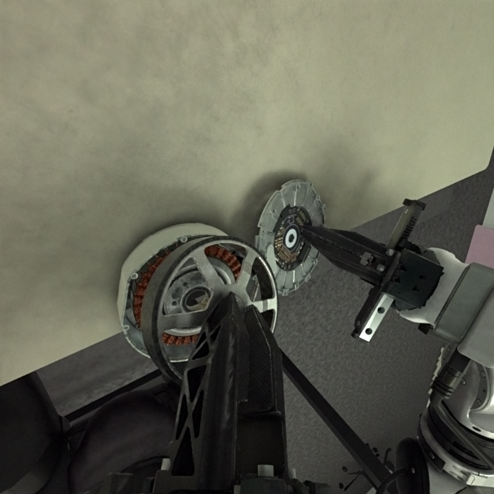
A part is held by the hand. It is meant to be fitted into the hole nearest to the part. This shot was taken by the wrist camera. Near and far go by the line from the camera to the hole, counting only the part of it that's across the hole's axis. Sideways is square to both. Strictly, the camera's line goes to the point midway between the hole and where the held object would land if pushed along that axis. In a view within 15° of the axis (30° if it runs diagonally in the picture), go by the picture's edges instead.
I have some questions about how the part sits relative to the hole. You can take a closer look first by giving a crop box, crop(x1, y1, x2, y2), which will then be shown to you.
crop(140, 250, 240, 350)
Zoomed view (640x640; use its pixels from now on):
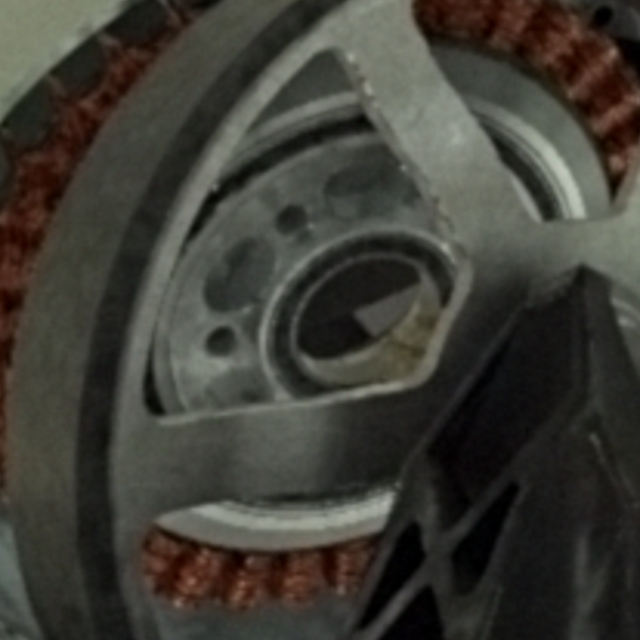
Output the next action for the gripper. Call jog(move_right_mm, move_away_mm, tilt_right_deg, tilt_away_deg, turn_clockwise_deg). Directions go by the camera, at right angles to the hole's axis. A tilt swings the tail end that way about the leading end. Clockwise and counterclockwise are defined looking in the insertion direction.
jog(-1.4, 2.3, -21, 14, 0)
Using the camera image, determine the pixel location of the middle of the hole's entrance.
(367, 322)
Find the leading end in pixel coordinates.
(406, 355)
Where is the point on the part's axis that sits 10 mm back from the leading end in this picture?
(462, 369)
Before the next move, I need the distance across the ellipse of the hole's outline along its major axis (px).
148 px
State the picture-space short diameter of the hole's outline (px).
113 px
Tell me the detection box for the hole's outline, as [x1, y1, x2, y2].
[297, 258, 434, 384]
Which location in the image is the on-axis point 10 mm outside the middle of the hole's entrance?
(400, 373)
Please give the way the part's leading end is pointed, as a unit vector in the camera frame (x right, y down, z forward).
[-0.65, 0.04, 0.76]
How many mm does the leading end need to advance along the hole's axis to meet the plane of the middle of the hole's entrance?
11 mm
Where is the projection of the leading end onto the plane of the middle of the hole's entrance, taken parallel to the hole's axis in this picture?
(369, 299)
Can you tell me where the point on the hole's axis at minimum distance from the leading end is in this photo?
(404, 378)
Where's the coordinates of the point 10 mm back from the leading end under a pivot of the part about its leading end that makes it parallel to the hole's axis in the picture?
(443, 411)
